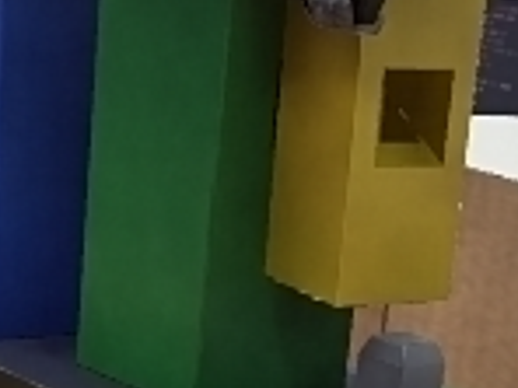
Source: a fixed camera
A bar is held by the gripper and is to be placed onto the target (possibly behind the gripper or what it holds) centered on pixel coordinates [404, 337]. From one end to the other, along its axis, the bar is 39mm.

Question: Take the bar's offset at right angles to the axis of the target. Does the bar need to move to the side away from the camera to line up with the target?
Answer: No

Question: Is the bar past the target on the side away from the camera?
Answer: Yes

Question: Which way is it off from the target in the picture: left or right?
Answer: Left
